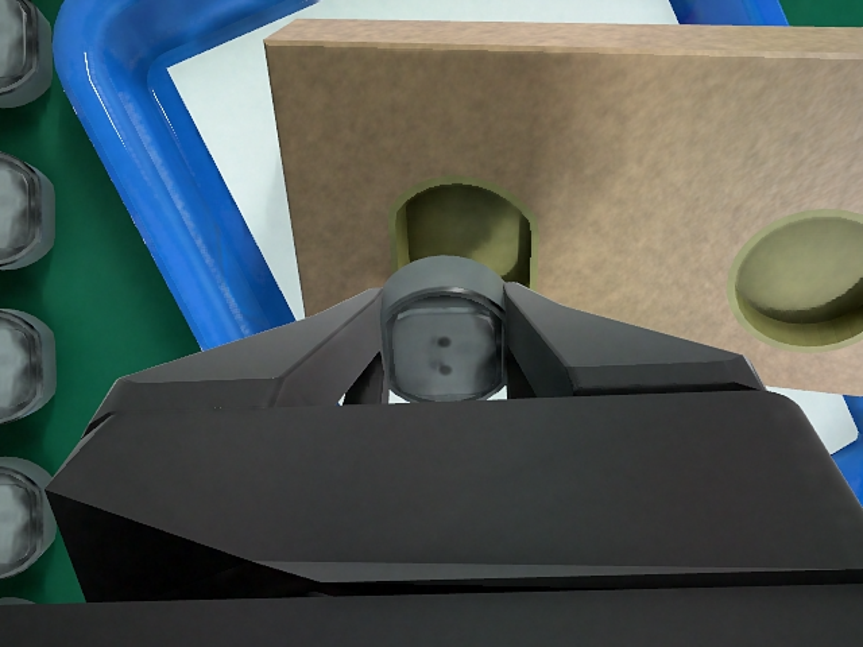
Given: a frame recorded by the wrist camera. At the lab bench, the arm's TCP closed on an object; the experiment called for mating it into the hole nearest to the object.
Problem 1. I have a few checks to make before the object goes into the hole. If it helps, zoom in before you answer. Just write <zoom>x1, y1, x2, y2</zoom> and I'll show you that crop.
<zoom>290, 110, 640, 460</zoom>
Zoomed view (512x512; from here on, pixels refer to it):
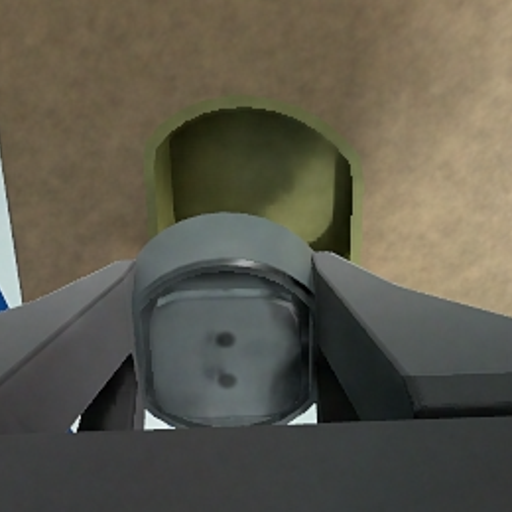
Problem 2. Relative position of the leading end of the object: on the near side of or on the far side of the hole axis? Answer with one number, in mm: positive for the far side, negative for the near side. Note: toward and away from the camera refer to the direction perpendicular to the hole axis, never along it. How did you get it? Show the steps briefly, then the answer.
Leading end at (226, 299), hole at (252, 212)
Gap along the axis ≈ 15.3 mm
Pushed straight in, it lands at (250, 243)
Its miss has a component of 28.3 px to the far side
Scale that way ≈ 5.94 px/mm
Offset = 28.3 / 5.94 = 4.8 mm
Final answer: 4.8
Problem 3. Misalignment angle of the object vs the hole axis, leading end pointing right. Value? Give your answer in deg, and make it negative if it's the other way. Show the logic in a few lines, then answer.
Leading end at (226, 299)
10 mm back along its center line: (226, 342)
If it were straight, that would be at (208, 341)
The difference has a component of 16.8 px right
At about 7.82 px/mm, that's 16.8 / 7.82 = 2.1 mm
Its back end leans asin(2.1 / 10) = 12° that way, so its leading end points left
Final answer: -12
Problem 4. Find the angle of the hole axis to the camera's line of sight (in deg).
31
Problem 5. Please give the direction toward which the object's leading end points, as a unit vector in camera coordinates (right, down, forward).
[0.02, -0.56, 0.83]
